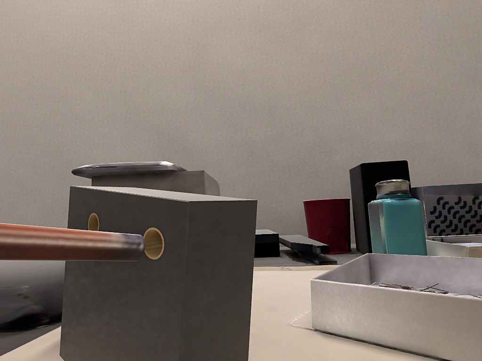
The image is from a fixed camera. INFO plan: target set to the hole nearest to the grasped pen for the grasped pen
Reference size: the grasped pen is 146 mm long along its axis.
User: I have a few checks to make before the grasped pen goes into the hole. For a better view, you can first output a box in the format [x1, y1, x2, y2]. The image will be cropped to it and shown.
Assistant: [20, 130, 230, 340]
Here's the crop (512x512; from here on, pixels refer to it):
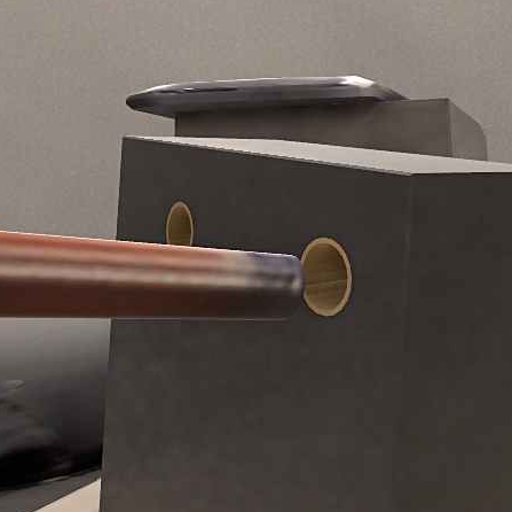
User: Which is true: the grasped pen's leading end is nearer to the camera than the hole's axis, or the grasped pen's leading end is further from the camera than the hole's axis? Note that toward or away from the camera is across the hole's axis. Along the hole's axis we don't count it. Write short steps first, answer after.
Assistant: Leading end at (287,287), hole at (324,276)
Gap along the axis ≈ 8.0 mm
Pushed straight in, it lands at (337,279)
Its miss has a component of 12.7 px nearer to the camera
Scale that way ≈ 3.99 px/mm
Offset = 12.7 / 3.99 = 3.2 mm
Answer: nearer
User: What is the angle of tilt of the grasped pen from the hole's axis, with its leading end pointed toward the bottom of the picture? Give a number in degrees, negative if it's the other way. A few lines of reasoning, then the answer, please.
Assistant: Leading end at (287,287)
30 mm back along its center line: (28,275)
If it were straight, that would be at (23,326)
The difference has a component of 49.8 px toward the top of the picture
At about 9.8 px/mm, that's 49.8 / 9.8 = 5.1 mm
Its back end leans asin(5.1 / 30) = 10° that way, so its leading end points toward the bottom of the picture
Answer: +10
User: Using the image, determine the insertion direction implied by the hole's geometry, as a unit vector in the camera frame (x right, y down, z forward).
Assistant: [0.64, 0.04, 0.77]
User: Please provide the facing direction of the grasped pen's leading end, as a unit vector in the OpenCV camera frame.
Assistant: [0.64, 0.21, 0.74]
